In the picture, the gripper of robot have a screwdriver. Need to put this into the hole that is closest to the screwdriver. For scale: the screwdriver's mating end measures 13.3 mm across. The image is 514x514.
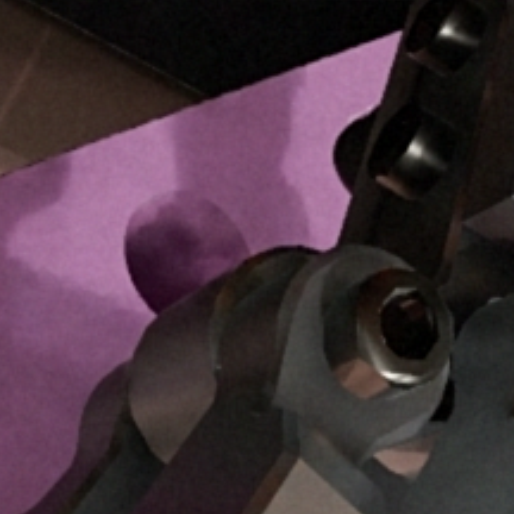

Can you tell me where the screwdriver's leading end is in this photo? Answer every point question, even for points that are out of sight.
(370, 189)
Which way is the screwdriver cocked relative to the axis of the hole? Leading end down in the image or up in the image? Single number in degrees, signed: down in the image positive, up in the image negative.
15.8
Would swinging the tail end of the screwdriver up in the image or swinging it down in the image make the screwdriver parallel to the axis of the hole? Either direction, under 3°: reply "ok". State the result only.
down
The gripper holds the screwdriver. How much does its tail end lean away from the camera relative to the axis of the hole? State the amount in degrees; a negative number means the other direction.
12.0
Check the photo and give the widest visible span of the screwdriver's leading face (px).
112
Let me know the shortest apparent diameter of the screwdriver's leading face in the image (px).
49
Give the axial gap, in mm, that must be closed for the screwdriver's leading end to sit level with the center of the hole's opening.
27.2 mm
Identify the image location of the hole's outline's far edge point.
(240, 231)
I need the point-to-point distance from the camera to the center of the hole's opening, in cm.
14.9 cm
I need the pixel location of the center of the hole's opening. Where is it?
(192, 260)
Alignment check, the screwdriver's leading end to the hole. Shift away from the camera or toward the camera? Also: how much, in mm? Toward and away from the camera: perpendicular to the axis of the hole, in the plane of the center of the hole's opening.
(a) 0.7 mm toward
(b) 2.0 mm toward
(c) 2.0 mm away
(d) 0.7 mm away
a
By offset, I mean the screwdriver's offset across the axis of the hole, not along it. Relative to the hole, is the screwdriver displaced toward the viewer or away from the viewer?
Away from the viewer
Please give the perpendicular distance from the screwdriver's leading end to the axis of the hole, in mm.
3.9
